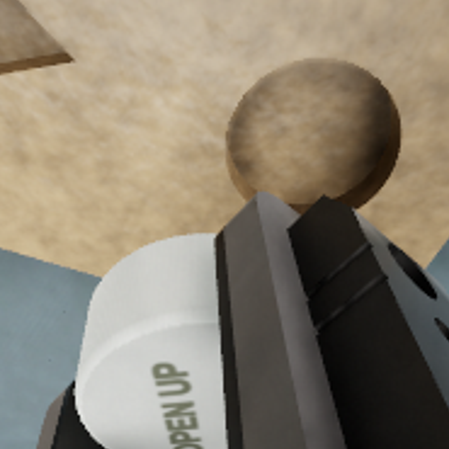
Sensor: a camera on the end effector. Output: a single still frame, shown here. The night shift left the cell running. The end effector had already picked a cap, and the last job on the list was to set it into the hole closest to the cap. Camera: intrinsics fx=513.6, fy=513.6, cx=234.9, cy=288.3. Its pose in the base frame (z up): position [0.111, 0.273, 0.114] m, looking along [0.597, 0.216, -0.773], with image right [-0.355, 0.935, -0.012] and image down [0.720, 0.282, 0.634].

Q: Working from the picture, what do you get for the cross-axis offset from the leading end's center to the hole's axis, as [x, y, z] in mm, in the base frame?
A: [-13.2, 14.5, 0.0]
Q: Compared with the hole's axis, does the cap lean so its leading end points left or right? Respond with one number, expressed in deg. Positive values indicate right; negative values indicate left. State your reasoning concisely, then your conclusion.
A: Leading end at [204, 326]
10 mm back along its center line: [206, 383]
If it were straight, that would be at [200, 382]
The difference has a component of 6.2 px right
At about 8.11 px/mm, that's 6.2 / 8.11 = 0.8 mm
Its back end leans asin(0.8 / 10) = 5° that way, so its leading end points left
Answer: -5
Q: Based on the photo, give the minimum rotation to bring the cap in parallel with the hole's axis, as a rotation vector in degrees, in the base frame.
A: [5, 0, 0]
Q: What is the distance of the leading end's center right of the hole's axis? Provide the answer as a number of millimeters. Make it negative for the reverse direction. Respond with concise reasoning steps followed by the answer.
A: Leading end at [204, 326], hole at [312, 150]
Gap along the axis ≈ 40.9 mm
Pushed straight in, it lands at [216, 183]
Its miss has a component of 97.2 px left
Scale that way ≈ 5.16 px/mm
Offset = 97.2 / 5.16 = 18.8 mm
Answer: -18.8
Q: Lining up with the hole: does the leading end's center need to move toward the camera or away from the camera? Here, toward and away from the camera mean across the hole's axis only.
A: toward
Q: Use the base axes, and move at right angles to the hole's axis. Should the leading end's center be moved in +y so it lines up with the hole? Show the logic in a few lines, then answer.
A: Move right ≈ 18.8 mm, along [-0.44, 0.90, 0.00]
Move away from the camera ≈ -5.4 mm, along [0.90, 0.44, 0.00]
y: 18.8 × 0.9 + -5.4 × 0.44 = 14.5 mm
Answer: yes
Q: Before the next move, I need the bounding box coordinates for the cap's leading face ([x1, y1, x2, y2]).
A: [89, 232, 316, 396]
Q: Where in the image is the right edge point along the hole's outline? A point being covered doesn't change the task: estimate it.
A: [401, 142]
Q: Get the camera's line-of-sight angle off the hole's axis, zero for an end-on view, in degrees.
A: 25°
